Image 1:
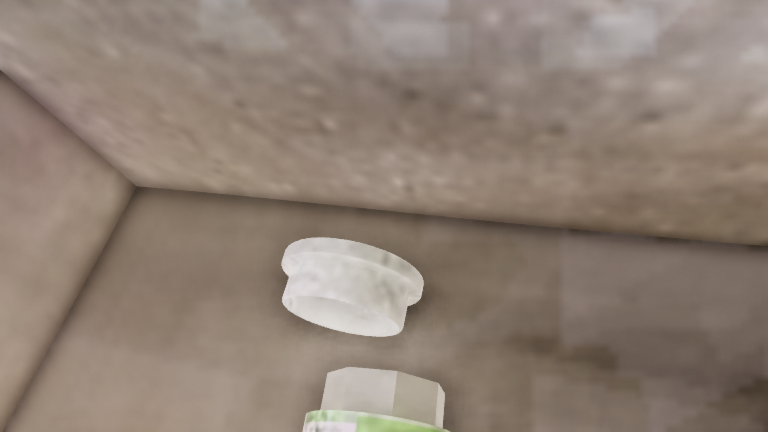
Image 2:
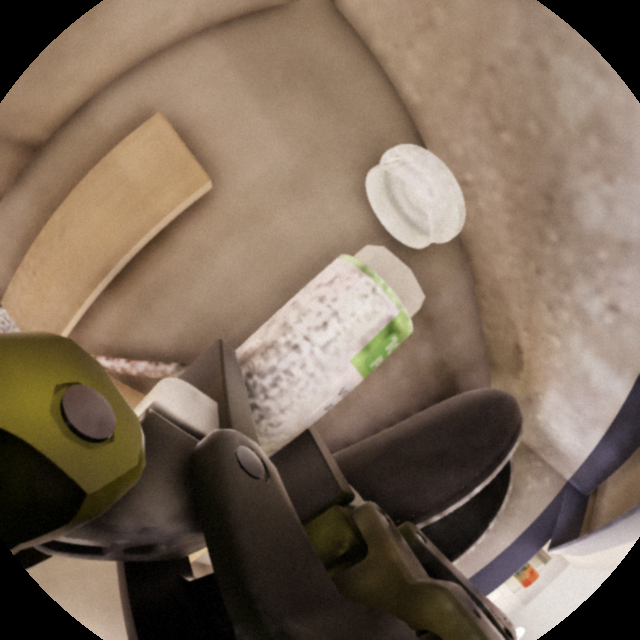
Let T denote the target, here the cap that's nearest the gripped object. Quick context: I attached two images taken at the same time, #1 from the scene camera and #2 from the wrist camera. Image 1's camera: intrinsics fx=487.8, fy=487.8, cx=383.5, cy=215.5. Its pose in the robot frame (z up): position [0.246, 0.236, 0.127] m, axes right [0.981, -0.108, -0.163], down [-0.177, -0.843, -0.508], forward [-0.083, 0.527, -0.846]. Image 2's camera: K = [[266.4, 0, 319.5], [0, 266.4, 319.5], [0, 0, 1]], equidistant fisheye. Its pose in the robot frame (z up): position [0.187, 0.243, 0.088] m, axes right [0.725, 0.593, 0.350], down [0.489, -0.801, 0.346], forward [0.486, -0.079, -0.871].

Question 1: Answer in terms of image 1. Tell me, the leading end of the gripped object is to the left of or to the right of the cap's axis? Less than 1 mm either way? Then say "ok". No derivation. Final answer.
right
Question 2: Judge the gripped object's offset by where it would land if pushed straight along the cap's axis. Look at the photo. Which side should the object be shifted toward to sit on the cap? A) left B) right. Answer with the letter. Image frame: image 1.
A
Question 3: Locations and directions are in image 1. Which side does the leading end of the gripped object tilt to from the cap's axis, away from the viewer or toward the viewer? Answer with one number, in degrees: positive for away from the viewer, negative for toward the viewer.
+3.9
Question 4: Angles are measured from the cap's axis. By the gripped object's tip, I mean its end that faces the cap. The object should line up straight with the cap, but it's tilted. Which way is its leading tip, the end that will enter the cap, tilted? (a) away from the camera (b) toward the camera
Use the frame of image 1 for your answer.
a
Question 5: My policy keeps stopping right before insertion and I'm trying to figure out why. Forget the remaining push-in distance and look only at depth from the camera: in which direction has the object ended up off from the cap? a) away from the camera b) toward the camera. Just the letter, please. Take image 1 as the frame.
b
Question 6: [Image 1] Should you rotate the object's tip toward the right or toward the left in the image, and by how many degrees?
Toward the right, 3.5°
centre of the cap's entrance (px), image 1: [342, 316]
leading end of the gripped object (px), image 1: [386, 383]
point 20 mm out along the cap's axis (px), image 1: [319, 407]
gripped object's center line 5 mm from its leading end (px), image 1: [383, 409]
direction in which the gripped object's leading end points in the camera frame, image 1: [0.14, -0.85, 0.50]
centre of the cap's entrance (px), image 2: [396, 209]
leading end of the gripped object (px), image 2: [394, 276]
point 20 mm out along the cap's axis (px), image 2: [344, 243]
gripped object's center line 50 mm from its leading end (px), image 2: [262, 395]
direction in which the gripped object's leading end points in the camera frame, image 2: [0.75, -0.66, 0.05]
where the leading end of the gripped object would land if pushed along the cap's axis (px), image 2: [426, 252]
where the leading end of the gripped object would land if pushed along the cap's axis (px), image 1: [399, 318]
